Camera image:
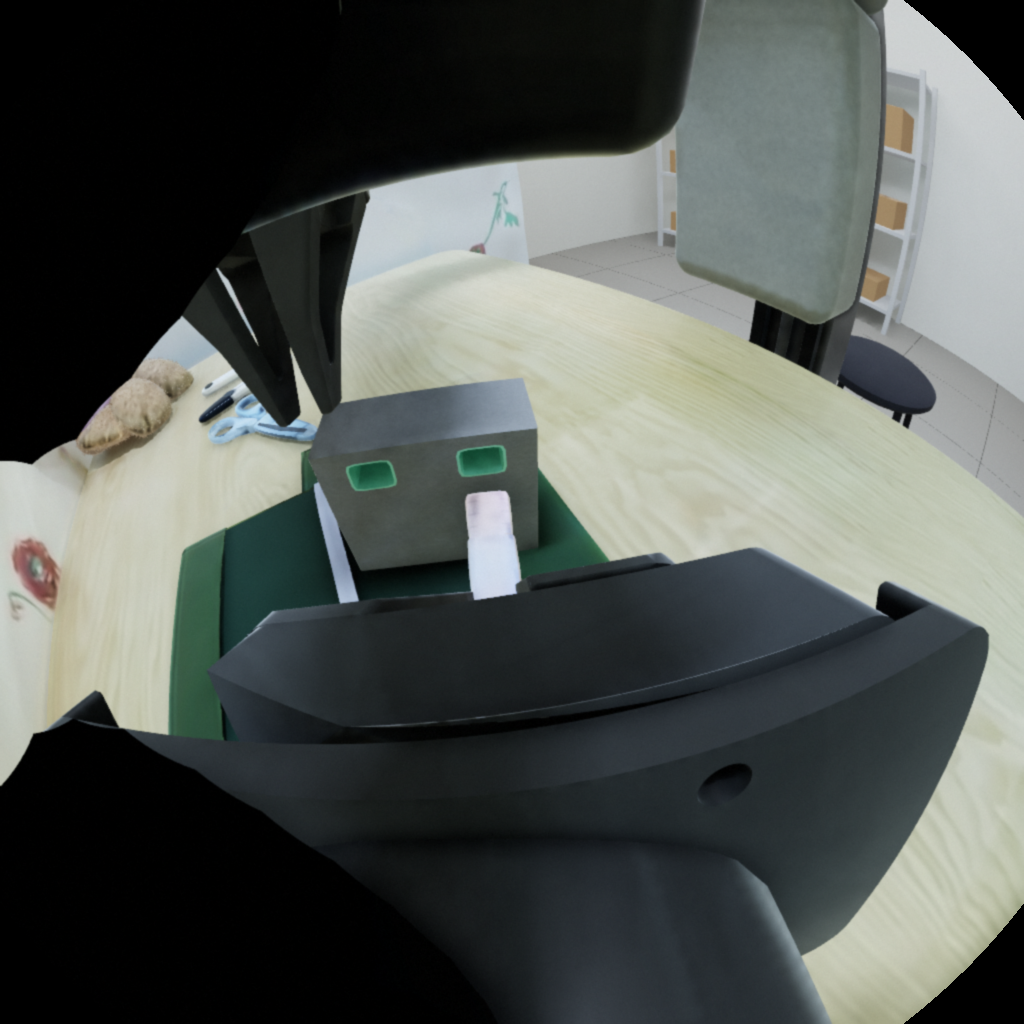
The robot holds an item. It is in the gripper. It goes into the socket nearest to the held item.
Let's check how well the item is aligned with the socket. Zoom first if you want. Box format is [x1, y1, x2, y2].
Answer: [420, 430, 660, 670]
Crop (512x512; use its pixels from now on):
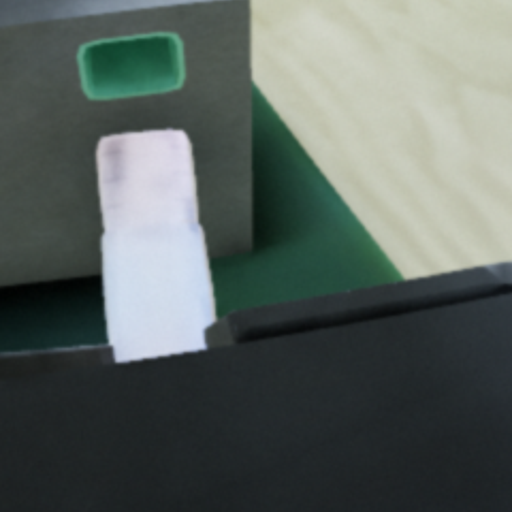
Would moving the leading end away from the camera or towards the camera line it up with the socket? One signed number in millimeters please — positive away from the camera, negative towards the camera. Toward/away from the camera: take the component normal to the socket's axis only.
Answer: -4.3
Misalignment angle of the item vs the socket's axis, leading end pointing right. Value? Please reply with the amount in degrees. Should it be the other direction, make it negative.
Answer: 1
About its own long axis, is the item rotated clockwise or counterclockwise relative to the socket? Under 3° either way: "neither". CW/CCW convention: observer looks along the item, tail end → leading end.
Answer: neither
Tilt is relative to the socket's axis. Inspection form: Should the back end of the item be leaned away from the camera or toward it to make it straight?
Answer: The back end should be leaned 4° toward the camera.
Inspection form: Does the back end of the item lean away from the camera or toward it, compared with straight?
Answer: The back end leans 4° away from the camera.
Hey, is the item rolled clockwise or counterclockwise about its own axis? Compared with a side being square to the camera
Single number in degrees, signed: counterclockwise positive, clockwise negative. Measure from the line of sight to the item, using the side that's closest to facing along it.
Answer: -1
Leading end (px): (142, 143)
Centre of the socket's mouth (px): (131, 66)
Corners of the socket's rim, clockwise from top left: (81, 45), (176, 34), (180, 87), (89, 98)
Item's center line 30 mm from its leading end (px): (159, 302)
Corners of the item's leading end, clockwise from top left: (96, 129), (186, 121), (187, 156), (101, 164)
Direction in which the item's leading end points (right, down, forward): [-0.11, -0.77, 0.63]
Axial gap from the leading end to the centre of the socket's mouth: 14.2 mm
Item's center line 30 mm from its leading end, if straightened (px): (162, 294)
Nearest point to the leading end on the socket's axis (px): (139, 124)
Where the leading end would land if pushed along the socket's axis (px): (135, 85)
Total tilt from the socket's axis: 4°
